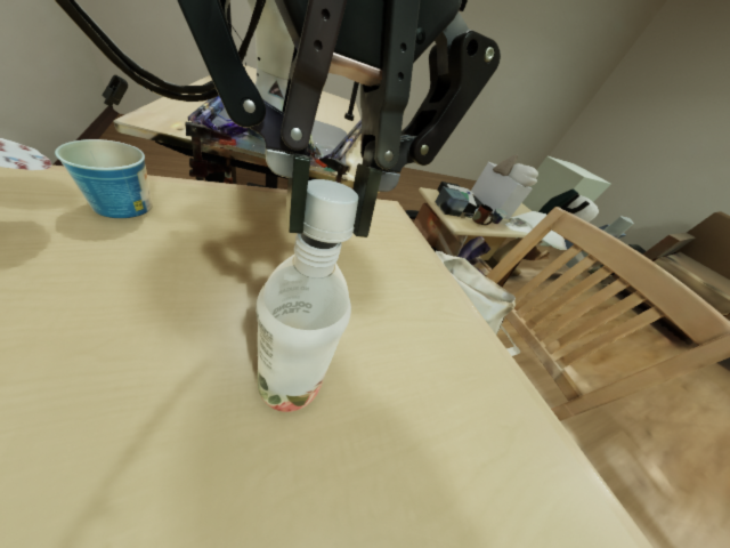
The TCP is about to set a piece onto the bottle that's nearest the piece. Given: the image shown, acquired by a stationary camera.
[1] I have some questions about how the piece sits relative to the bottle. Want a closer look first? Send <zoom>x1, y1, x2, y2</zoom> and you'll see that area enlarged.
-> <zoom>270, 170, 390, 290</zoom>
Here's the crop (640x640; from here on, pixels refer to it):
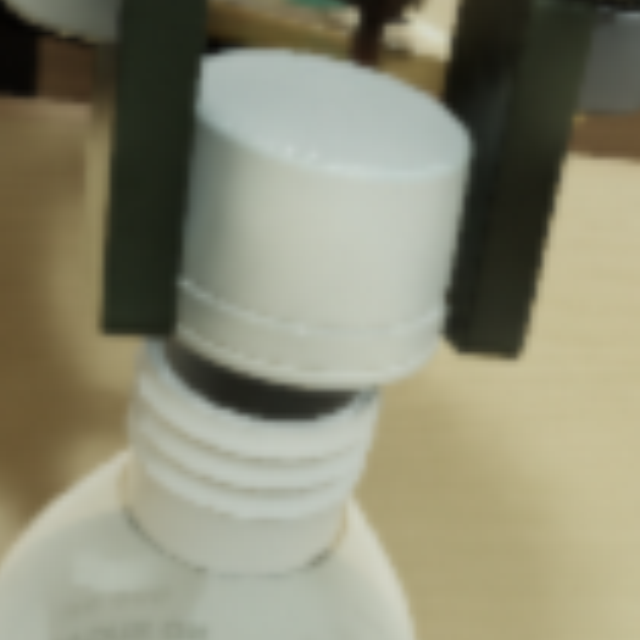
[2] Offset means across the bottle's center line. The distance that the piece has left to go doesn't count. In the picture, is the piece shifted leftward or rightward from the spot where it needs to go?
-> It's shifted rightward.
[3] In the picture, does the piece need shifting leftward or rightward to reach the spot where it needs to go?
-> It needs shifting leftward.
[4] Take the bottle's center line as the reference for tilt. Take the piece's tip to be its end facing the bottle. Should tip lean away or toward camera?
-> away
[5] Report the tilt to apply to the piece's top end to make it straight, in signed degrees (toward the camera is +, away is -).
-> +6°
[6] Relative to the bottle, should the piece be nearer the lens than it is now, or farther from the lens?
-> Nearer
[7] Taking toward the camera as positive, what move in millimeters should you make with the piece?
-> 7 mm
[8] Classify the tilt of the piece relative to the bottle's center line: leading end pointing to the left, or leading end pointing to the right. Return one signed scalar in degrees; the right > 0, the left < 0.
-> 1
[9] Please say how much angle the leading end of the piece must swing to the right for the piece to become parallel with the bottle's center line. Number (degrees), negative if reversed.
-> -1
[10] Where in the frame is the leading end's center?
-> (293, 308)
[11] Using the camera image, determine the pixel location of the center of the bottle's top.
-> (265, 355)
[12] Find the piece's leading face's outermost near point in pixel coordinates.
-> (278, 385)
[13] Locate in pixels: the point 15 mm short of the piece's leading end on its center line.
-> (317, 182)
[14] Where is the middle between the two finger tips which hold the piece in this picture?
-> (299, 318)
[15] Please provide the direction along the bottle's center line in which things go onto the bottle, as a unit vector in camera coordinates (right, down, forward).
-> [-0.28, 0.70, 0.66]
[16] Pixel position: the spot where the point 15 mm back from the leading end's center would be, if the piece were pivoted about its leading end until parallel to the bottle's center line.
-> (319, 189)
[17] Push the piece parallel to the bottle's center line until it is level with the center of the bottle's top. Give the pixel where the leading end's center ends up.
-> (290, 324)
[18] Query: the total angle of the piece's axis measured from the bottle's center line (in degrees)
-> 6
